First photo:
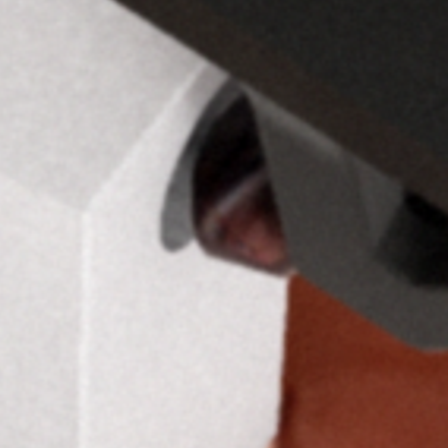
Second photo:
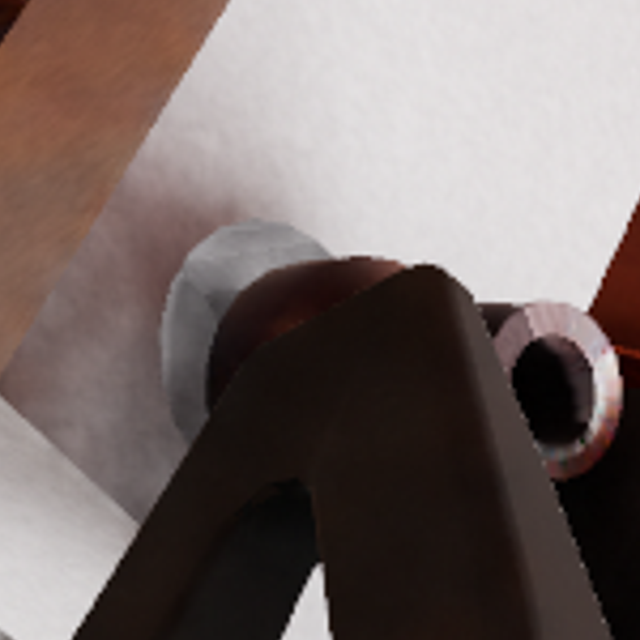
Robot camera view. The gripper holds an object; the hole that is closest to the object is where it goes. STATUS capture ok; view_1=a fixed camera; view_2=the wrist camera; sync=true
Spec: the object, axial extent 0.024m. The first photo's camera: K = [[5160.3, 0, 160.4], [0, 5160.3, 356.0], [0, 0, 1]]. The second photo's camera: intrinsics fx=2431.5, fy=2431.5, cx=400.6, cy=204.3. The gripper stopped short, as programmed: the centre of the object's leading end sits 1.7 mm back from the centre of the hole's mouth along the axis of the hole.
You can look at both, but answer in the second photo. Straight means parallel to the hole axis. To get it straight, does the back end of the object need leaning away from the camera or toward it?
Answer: Away from the camera

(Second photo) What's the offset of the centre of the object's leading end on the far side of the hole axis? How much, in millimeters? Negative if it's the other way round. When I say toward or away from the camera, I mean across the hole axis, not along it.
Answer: 0.3
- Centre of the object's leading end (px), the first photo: [224, 166]
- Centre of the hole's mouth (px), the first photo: [214, 155]
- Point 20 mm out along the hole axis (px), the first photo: [413, 247]
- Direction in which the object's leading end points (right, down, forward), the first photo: [-0.88, -0.29, 0.37]
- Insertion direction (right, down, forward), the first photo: [-0.86, -0.41, 0.29]
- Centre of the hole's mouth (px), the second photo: [275, 366]
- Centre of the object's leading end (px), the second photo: [300, 390]
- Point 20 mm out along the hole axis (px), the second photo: [510, 342]
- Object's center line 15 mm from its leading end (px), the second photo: [452, 395]
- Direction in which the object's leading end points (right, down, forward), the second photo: [-0.62, 0.04, 0.79]
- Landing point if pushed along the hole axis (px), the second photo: [281, 392]
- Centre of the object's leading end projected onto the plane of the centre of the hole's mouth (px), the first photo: [207, 158]

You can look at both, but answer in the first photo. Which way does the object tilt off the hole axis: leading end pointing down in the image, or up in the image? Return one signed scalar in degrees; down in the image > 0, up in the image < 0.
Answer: 7.0

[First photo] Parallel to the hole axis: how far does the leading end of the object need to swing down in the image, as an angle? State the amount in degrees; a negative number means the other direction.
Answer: -7.0
